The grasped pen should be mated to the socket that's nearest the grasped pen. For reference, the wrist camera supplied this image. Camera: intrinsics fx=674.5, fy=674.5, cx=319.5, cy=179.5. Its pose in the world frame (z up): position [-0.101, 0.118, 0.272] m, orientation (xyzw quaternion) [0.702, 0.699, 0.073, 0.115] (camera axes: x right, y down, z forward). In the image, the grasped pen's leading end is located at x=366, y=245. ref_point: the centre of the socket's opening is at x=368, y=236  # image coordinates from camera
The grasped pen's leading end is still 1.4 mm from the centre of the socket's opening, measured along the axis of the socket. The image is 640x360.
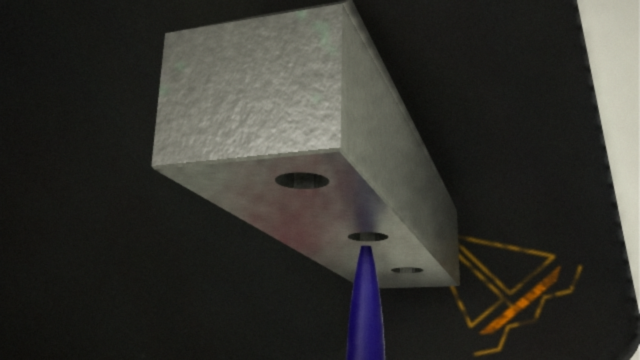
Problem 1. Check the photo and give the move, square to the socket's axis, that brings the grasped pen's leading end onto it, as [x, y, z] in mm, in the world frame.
[-2.0, 0.4, 3.0]
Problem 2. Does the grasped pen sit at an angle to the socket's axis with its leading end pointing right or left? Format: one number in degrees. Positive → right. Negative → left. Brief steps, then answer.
Leading end at x=366, y=245
20 mm back along its center line: x=365, y=330
If it were straight, that would be at x=366, y=329
The difference has a component of 0.3 px left
At about 4.25 px/mm, that's 0.3 / 4.25 = 0.1 mm
Its back end leans asin(0.1 / 20) = 0° that way
So: 0
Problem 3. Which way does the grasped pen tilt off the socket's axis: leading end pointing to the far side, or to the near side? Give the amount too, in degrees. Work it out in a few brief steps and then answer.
If it were straight, the grasped pen would be seen about 78° from end-on
It's seen about 86° from end-on
Its back end leans 86 - 78 = 8° to the far side, so its leading end points to the near side
So: near side, 8°
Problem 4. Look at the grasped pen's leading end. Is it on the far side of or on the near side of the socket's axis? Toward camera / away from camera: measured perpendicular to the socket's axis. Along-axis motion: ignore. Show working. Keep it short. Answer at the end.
Leading end at x=366, y=245, socket at x=368, y=236
Gap along the axis ≈ 1.4 mm
Pushed straight in, it lands at x=366, y=240
Its miss has a component of 3.3 px to the far side
Scale that way ≈ 0.93 px/mm
Offset = 3.3 / 0.93 = 3.5 mm
So: far side
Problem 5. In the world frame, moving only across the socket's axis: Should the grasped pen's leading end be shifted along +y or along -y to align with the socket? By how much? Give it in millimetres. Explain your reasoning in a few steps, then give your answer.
Move right ≈ 0.5 mm, along [-0.01, 1.00, 0.01]
Move to the far side ≈ -3.6 mm, along [0.55, 0.01, -0.84]
y: 0.5 × 1.0 + -3.6 × 0.01 = 0.5 mm
So: +y, 0.5 mm
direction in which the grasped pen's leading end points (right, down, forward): [0.02, -0.99, 0.17]
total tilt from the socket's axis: 8°
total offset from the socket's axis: 3.6 mm
